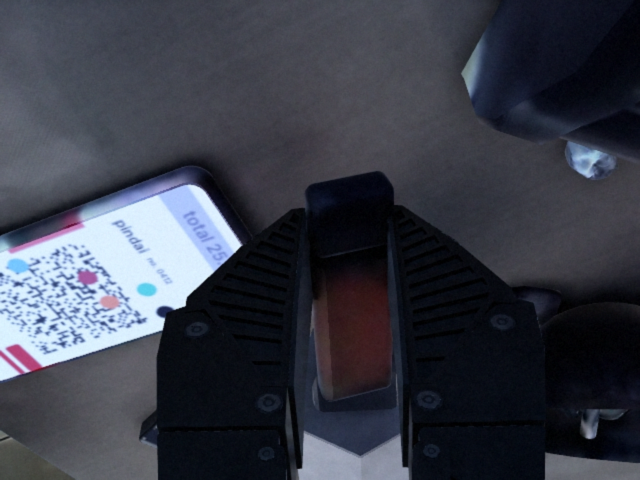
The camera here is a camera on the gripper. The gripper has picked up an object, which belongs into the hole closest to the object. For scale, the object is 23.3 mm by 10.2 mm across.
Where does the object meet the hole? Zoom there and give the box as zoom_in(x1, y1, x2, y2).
zoom_in(160, 140, 500, 480)
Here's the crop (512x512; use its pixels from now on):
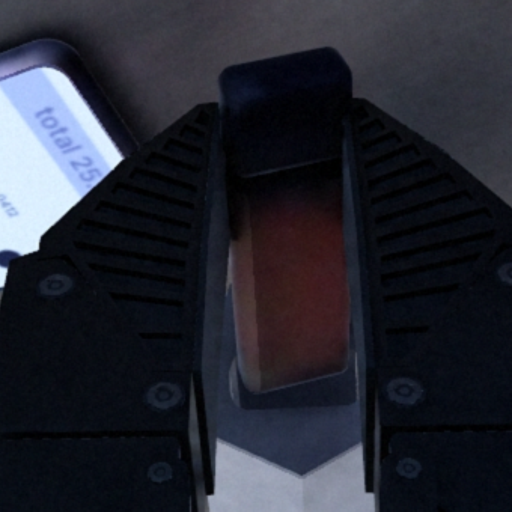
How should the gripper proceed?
Turn the object 14 degrees clockwise, as seen from its rear end. Then push it straight in.
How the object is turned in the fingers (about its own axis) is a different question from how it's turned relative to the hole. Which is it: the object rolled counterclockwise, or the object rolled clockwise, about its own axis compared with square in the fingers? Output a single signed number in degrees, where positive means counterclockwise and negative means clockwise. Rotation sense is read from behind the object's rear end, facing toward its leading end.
16
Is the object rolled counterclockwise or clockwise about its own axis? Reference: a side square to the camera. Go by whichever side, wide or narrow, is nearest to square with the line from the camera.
Counterclockwise
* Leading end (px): (293, 371)
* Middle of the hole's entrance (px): (296, 377)
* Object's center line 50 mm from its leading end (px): (288, 202)
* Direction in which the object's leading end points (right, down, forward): [0.05, 0.75, 0.66]
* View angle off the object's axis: 38 degrees
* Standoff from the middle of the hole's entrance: 0.0019 m
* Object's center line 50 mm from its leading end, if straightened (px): (284, 205)
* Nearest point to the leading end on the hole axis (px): (296, 372)
